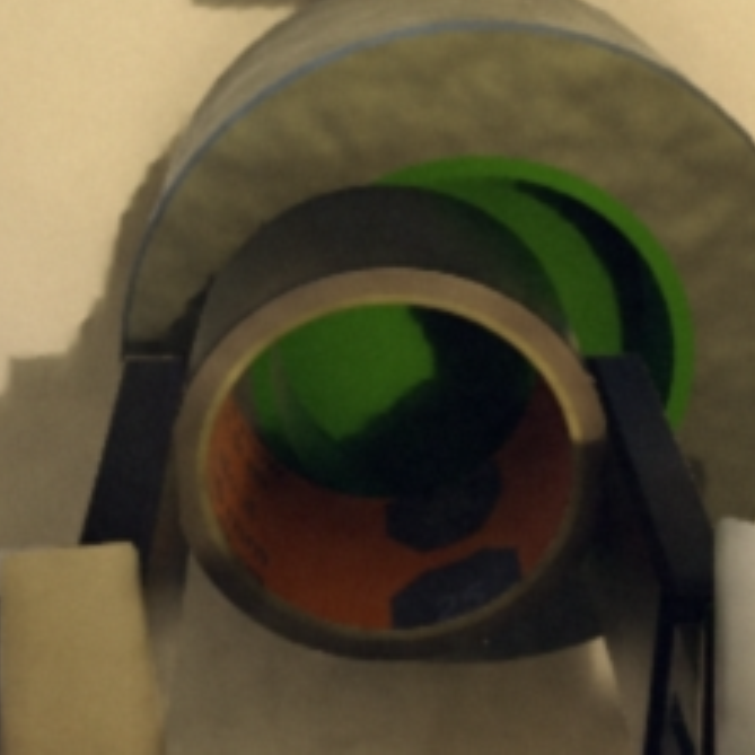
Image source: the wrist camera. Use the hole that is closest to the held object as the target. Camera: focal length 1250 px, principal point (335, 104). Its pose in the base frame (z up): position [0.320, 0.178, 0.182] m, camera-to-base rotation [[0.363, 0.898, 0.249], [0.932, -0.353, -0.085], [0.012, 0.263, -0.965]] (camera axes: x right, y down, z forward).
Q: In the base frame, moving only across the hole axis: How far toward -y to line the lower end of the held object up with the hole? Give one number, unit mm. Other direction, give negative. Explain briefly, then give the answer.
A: Move to the right ≈ 10.9 mm, along [0.19, 0.98, 0.00]
Move away from the viewer ≈ 4.7 mm, along [0.98, -0.19, 0.00]
y: 10.9 × 0.98 + 4.7 × -0.19 = 9.8 mm
=> -9.8

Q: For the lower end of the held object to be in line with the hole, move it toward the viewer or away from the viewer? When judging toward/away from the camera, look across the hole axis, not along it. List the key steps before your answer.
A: Leading end at (382, 360), hole at (473, 368)
Gap along the axis ≈ 3.1 mm
Pushed straight in, it lands at (381, 349)
Its miss has a component of 33.9 px toward the viewer
Scale that way ≈ 7.24 px/mm
Offset = 33.9 / 7.24 = 4.7 mm
=> Away

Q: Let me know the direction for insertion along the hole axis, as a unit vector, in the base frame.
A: [0.00, 0.00, -1.00]

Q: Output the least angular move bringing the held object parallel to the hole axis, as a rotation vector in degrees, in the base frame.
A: [-1, 0, 0]

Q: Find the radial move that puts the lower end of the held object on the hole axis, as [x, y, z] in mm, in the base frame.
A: [6.7, 9.8, 0.0]

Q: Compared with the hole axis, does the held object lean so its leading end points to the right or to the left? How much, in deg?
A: 1° right

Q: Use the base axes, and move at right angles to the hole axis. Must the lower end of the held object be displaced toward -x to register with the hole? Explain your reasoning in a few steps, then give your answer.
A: Move to the right ≈ 10.9 mm, along [0.19, 0.98, 0.00]
Move away from the viewer ≈ 4.7 mm, along [0.98, -0.19, 0.00]
x: 10.9 × 0.19 + 4.7 × 0.98 = 6.7 mm
=> No
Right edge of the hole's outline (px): (674, 333)
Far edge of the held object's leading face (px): (413, 522)
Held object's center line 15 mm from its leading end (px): (387, 422)
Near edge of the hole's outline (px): (441, 179)
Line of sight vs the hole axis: 28°
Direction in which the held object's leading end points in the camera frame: [0.00, -0.26, 0.96]
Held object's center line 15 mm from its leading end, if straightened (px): (389, 422)
